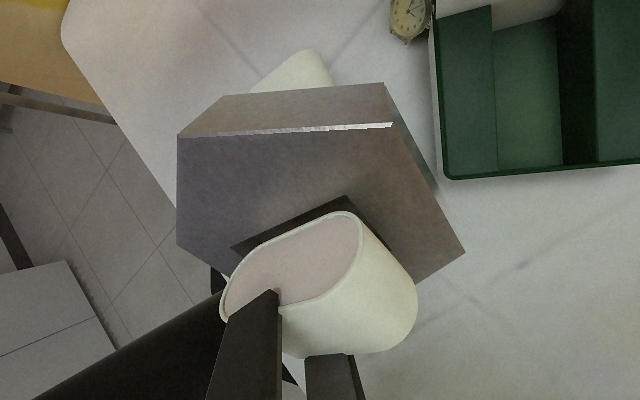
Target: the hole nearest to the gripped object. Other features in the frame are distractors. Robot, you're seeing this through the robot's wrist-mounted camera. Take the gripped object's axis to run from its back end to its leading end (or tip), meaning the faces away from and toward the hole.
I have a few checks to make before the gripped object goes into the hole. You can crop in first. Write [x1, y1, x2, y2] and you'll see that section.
[100, 40, 460, 400]
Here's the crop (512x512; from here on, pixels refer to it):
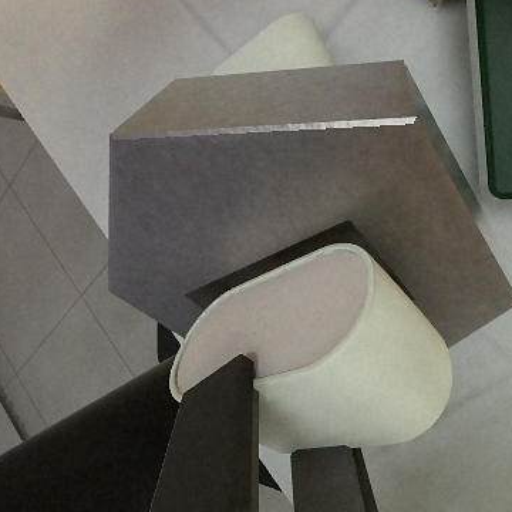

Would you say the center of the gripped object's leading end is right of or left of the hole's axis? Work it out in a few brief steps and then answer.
Leading end at [312, 303], hole at [293, 297]
Gap along the axis ≈ 4.1 mm
Pushed straight in, it lands at [313, 294]
Its miss has a component of 19.7 px right
Scale that way ≈ 2.74 px/mm
Offset = 19.7 / 2.74 = 7.2 mm
=> Right

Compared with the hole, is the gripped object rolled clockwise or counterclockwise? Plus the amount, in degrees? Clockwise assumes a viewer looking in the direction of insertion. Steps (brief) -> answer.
Across its leading end, its midline runs from [259, 322] to [377, 280]
Matched to the hole, that would run from [258, 321] to [378, 281]
So it's rolled about 2° counterclockwise
=> Counterclockwise, 2°

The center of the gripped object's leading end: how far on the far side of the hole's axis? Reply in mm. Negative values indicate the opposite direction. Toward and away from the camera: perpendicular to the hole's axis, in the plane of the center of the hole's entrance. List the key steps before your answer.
Leading end at [312, 303], hole at [293, 297]
Gap along the axis ≈ 4.1 mm
Pushed straight in, it lands at [313, 294]
Its miss has a component of 6.8 px closer to the camera
Scale that way ≈ 1.64 px/mm
Offset = 6.8 / 1.64 = 4.1 mm
=> -4.1

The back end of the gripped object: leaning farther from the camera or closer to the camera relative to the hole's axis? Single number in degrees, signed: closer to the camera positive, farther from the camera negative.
0

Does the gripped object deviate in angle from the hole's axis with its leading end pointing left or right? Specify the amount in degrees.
Right, 1°
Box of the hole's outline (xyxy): [183, 218, 416, 347]
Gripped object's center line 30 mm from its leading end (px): [297, 389]
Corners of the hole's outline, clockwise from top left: [183, 295], [349, 218], [416, 300], [257, 347]
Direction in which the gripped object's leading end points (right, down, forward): [0.13, -0.66, 0.74]
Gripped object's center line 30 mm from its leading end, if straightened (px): [299, 390]
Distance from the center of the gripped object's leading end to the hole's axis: 8.3 mm
